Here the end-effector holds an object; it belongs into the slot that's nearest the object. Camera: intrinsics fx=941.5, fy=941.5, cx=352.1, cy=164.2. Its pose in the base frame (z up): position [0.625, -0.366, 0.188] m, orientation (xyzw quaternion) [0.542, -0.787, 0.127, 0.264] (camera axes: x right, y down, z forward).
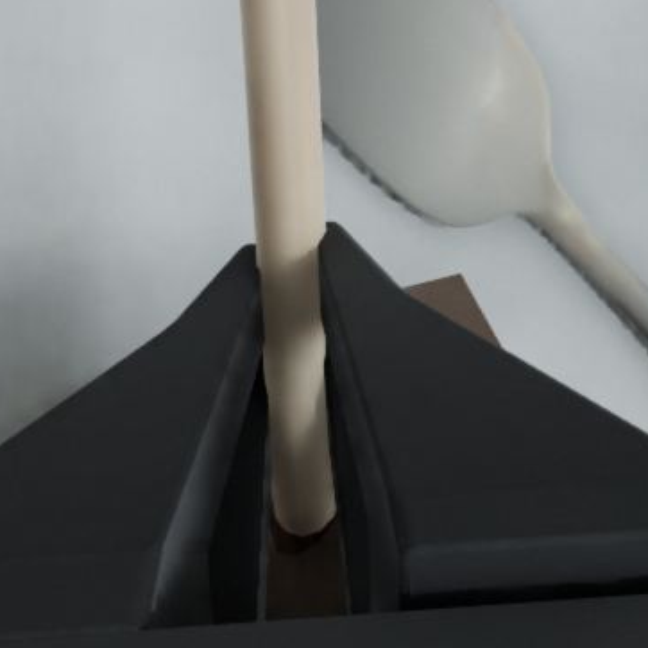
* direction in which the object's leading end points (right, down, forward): [0.04, 0.97, 0.25]

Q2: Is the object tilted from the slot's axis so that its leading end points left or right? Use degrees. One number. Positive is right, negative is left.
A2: -11
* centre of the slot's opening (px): [303, 492]

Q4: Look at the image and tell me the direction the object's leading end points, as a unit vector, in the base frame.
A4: [-0.97, 0.22, -0.10]
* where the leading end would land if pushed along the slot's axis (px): [308, 513]

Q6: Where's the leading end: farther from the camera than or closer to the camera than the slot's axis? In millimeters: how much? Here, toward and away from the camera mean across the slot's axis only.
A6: 5.2 mm closer

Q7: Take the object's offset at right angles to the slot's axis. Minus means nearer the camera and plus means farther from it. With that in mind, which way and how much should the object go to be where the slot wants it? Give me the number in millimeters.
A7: +5.2 mm

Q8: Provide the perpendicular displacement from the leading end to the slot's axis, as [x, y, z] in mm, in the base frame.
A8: [-0.1, -2.1, -4.7]

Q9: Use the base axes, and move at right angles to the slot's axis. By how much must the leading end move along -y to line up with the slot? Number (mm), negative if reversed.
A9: +2.1
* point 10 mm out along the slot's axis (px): [286, 432]
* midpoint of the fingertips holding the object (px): [292, 271]
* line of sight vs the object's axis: 56°
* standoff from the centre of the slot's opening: 1.0 mm
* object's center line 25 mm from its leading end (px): [297, 340]
